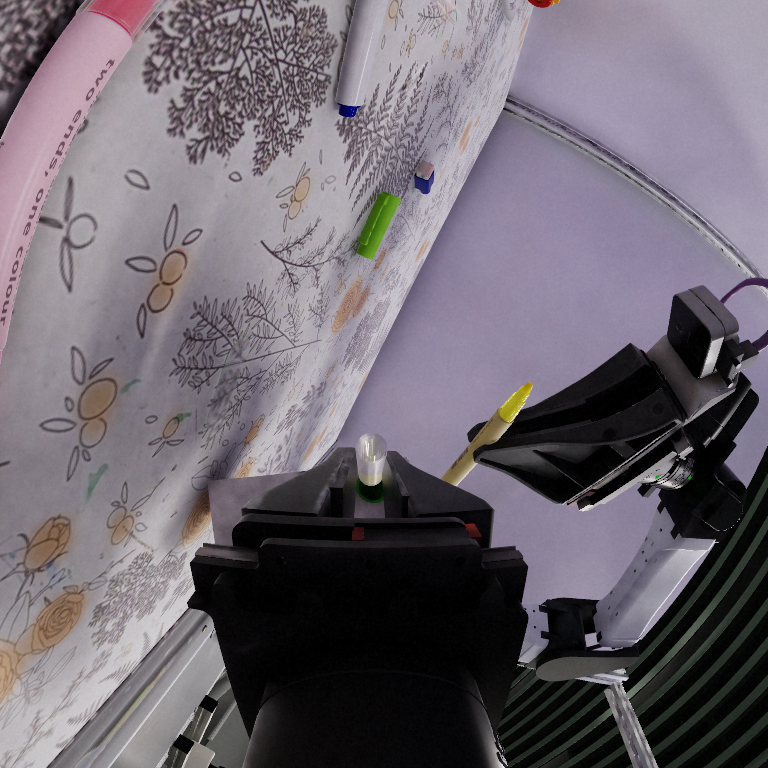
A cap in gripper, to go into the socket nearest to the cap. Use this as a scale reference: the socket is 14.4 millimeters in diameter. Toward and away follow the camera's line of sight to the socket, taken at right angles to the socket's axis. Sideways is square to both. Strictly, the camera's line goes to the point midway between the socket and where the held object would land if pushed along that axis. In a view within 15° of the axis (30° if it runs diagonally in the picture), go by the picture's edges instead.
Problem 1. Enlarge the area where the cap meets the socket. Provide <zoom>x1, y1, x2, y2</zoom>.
<zoom>330, 390, 450, 510</zoom>
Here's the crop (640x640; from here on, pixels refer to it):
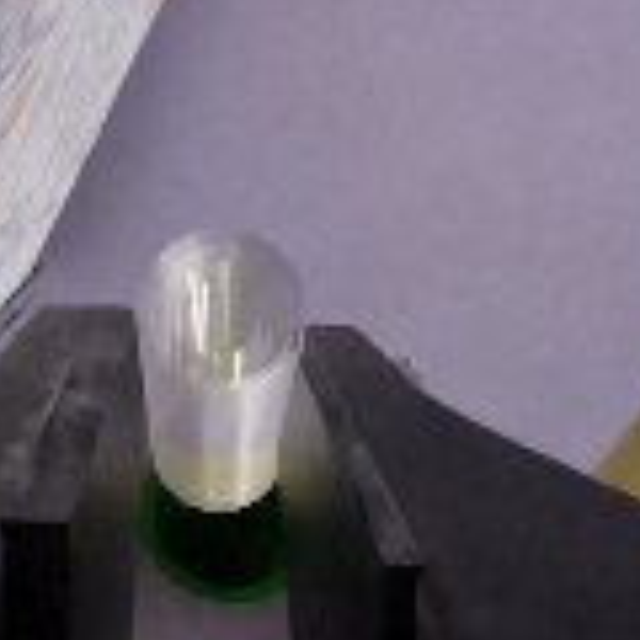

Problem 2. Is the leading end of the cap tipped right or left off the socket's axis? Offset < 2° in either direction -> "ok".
right

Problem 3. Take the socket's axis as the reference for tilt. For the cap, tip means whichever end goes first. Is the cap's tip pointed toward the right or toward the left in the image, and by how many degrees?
Toward the right, 7°

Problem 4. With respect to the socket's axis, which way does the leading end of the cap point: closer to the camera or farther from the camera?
farther

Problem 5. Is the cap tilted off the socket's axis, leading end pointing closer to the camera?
no

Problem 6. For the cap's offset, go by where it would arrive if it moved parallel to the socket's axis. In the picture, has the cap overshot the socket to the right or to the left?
It has overshot to the left.

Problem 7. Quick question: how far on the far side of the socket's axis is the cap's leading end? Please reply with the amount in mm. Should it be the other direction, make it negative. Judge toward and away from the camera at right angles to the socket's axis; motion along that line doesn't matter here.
1.0

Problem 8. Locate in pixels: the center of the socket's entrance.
x=224, y=521

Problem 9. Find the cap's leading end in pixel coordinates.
x=218, y=449

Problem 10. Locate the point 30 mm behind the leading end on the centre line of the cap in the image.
x=220, y=345

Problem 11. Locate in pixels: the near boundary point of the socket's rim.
x=191, y=577

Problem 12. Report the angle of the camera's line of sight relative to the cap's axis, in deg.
16°

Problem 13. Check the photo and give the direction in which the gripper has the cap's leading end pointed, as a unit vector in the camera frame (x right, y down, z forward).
[-0.04, 0.49, 0.87]

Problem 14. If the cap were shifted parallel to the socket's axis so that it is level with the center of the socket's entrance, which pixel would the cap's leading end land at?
x=192, y=492
